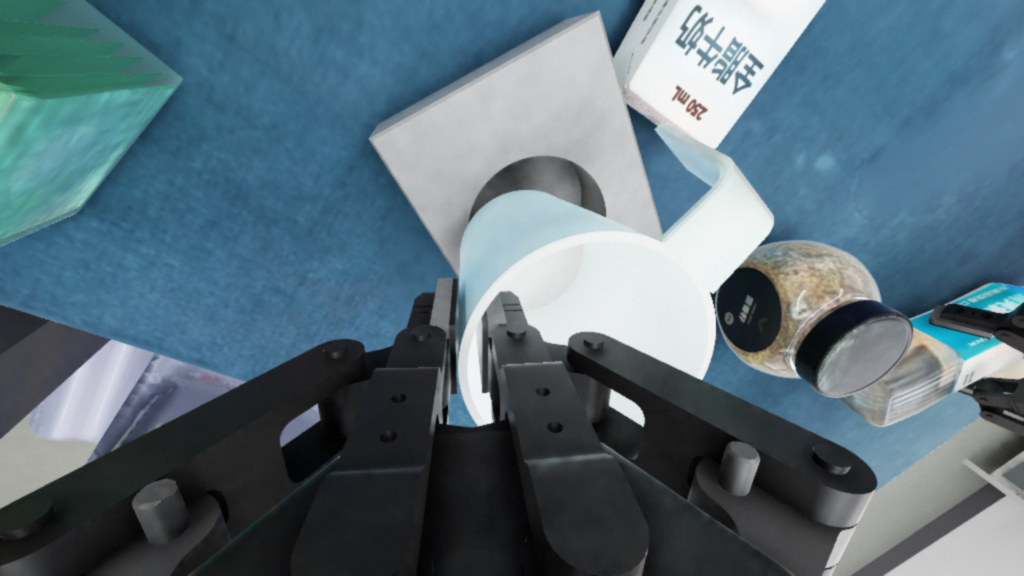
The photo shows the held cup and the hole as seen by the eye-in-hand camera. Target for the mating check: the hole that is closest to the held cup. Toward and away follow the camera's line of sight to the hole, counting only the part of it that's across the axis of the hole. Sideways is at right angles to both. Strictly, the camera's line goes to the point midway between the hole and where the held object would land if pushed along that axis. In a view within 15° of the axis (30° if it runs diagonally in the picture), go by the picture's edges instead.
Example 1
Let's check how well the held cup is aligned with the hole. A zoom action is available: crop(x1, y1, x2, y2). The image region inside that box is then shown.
crop(320, 50, 690, 420)
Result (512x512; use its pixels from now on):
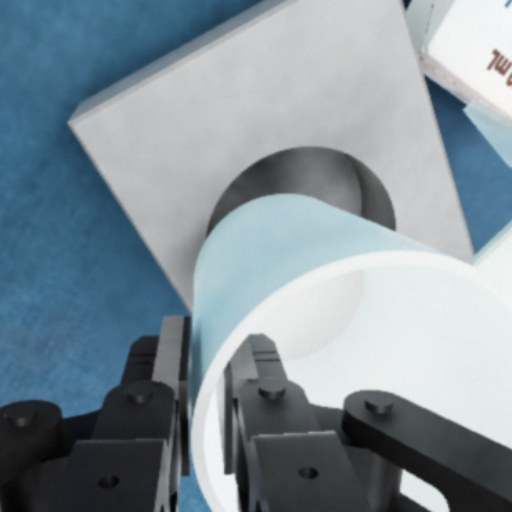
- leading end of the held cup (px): (282, 283)
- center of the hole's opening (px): (303, 247)
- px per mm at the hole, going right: 2.7
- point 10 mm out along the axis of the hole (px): (309, 257)
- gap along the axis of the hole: 6.3 mm
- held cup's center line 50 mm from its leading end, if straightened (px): (318, 351)
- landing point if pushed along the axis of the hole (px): (278, 276)
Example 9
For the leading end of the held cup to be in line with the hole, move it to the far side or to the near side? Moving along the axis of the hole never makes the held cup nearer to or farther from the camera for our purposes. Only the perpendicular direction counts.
near side
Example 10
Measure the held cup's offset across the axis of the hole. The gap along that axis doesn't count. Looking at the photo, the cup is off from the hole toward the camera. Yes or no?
No
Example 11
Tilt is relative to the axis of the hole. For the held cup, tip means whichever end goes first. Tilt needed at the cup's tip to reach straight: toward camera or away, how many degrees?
Toward, 6°
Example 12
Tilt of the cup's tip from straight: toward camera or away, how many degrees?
Away, 6°
